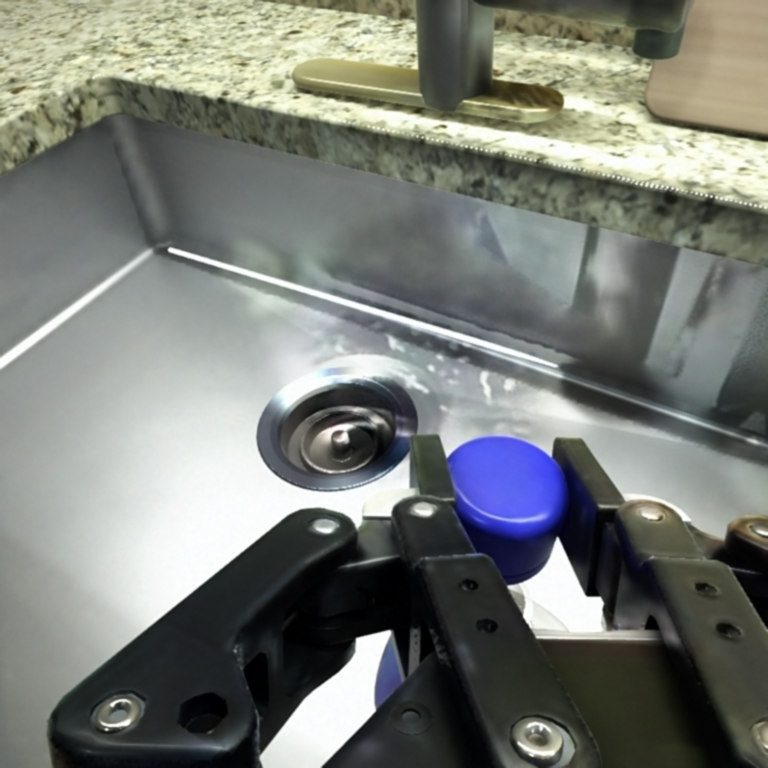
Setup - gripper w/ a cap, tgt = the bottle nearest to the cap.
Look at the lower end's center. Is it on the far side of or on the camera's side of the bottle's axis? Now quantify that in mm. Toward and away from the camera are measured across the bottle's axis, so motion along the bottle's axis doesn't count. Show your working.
Lower end at [492, 533], bottle at [486, 601]
Gap along the axis ≈ 31.7 mm
Pushed straight on, it lands at [488, 592]
Its miss has a component of 9.0 px away from the camera
Scale that way ≈ 3.28 px/mm
Offset = 9.0 / 3.28 = 2.7 mm
So: far side, 2.7 mm
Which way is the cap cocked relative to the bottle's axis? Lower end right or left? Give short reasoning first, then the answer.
Lower end at [492, 533]
20 mm back along its center line: [504, 483]
If it were straight, that would be at [496, 487]
The difference has a component of 7.9 px right
At about 4.39 px/mm, that's 7.9 / 4.39 = 1.8 mm
Its top leans asin(1.8 / 20) = 5° that way, so its lower end points left
So: left
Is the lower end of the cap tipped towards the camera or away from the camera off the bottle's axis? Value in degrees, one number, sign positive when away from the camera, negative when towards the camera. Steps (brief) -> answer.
Lower end at [492, 533]
20 mm back along its center line: [504, 483]
If it were straight, that would be at [496, 487]
The difference has a component of 5.5 px away from the camera
At about 3.55 px/mm, that's 5.5 / 3.55 = 1.5 mm
Its top leans asin(1.5 / 20) = 4° that way, so its lower end points towards the camera
So: -4
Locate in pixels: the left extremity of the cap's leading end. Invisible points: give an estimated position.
[433, 523]
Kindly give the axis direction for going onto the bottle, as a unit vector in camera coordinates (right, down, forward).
[0.08, 0.69, 0.72]
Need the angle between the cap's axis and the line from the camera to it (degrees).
36 deg
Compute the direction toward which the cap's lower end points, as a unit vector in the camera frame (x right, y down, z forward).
[-0.03, 0.73, 0.68]
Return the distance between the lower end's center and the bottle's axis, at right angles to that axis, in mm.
2.7 mm
